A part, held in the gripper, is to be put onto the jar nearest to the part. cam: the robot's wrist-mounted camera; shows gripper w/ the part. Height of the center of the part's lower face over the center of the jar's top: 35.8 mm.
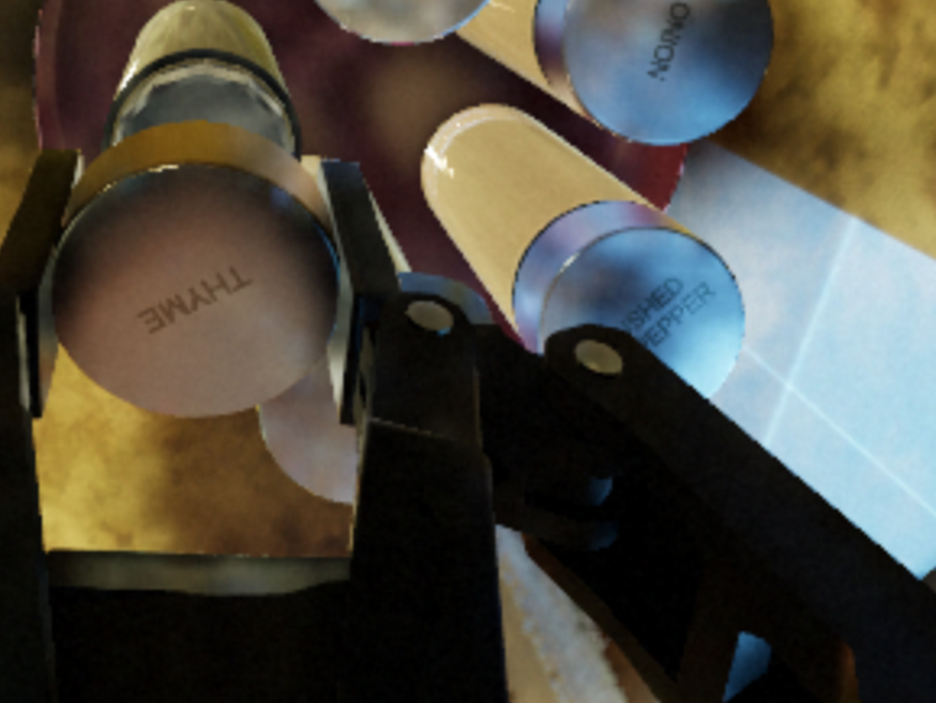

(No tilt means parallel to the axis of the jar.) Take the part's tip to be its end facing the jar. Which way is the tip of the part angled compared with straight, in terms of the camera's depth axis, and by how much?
Toward the camera, 9°

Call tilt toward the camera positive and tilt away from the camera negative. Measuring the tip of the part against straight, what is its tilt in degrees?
+9°

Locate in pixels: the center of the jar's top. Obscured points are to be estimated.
(202, 165)

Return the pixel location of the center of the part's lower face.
(196, 244)

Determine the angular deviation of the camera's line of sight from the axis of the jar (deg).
20°

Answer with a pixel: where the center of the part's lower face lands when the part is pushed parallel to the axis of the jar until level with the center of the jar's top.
(197, 165)

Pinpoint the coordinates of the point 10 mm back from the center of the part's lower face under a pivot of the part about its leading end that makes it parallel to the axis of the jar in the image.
(196, 274)

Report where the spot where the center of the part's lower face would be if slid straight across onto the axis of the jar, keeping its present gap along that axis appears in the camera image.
(202, 244)

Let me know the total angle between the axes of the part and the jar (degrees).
9°
